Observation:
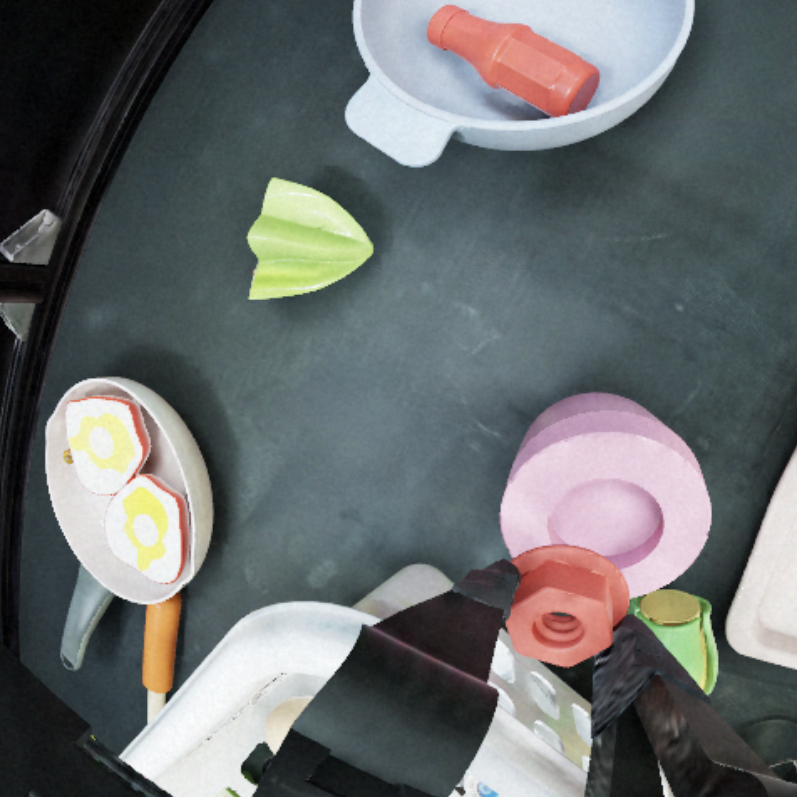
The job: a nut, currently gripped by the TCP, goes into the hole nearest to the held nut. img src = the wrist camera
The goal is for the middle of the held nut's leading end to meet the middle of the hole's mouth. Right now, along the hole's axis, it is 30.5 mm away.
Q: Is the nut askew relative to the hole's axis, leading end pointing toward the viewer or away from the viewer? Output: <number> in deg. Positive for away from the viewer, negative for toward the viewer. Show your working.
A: If it were straight, the nut would be seen about 45° from end-on
It's seen about 41° from end-on
Its tail end leans 45 - 41 = 4° toward the viewer, so its leading end points away from the viewer
Answer: 4
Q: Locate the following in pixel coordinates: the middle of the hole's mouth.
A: (605, 527)
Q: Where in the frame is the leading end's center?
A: (562, 596)
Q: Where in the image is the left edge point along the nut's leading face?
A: (495, 592)
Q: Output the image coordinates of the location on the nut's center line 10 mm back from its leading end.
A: (559, 623)
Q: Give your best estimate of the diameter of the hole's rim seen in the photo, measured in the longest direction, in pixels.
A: 117 px
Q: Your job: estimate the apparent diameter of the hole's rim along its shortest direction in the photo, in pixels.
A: 92 px
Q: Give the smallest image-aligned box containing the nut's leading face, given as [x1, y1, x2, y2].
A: [495, 542, 629, 642]
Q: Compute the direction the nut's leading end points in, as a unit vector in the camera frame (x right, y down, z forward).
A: [0.16, -0.37, 0.92]
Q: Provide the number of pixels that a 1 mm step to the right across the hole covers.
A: 3.3
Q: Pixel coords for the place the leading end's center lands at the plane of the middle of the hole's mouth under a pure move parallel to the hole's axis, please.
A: (568, 525)
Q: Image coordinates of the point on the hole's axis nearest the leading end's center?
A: (605, 599)
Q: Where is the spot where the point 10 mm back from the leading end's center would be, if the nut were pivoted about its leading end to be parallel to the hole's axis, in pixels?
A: (559, 625)
